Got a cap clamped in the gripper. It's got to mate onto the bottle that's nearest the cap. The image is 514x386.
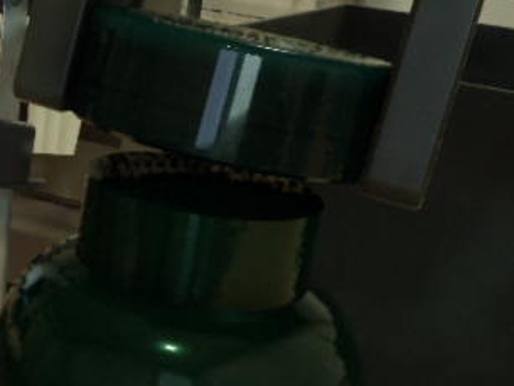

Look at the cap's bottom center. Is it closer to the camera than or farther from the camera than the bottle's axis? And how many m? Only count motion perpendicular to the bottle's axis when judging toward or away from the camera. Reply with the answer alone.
farther, 0.0013 m
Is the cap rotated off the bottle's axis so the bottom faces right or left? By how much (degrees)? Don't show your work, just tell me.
left, 3.8°
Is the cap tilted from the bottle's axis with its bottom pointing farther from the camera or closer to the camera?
closer
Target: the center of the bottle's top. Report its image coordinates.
(203, 182)
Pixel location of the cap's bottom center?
(218, 141)
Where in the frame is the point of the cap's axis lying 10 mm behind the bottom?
(236, 65)
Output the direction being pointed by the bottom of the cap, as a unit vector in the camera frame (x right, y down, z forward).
[-0.19, 0.96, 0.18]
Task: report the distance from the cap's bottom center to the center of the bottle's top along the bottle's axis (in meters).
0.0055 m
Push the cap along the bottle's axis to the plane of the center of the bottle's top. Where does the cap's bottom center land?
(211, 181)
